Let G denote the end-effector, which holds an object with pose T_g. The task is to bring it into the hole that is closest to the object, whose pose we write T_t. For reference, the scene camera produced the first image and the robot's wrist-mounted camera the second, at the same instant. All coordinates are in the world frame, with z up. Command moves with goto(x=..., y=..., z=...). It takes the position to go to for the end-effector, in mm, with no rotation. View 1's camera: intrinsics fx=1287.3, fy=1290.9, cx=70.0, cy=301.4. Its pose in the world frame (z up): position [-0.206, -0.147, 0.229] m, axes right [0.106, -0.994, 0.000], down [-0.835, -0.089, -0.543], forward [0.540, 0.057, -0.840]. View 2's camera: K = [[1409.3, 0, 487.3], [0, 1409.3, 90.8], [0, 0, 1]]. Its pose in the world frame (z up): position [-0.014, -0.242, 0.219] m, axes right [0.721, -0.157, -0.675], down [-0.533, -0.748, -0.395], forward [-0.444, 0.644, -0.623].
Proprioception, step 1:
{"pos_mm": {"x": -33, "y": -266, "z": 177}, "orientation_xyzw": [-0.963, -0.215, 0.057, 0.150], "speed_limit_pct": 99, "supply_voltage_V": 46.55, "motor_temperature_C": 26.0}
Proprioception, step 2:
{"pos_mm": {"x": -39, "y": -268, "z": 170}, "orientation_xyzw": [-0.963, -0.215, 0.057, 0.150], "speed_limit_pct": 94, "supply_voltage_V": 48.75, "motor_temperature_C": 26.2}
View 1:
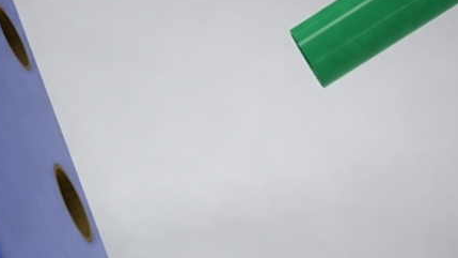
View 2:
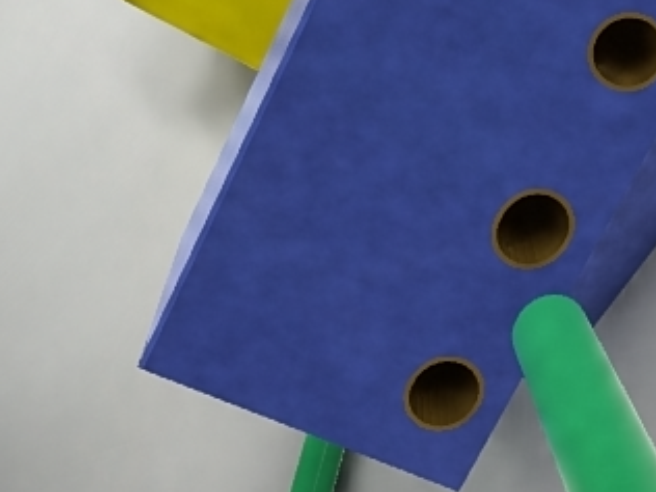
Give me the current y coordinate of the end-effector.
-268 mm
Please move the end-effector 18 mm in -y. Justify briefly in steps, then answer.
Now at {"x": -39, "y": -268, "z": 170}
Move by {"x": 0, "y": -18, "z": 0}
x: -39 + 0 = -39
y: -268 - 18 = -286
z: 170 + 0 = 170
Answer: goto(x=-39, y=-286, z=170)
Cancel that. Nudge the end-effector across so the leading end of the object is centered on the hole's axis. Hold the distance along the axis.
goto(x=-40, y=-270, z=167)
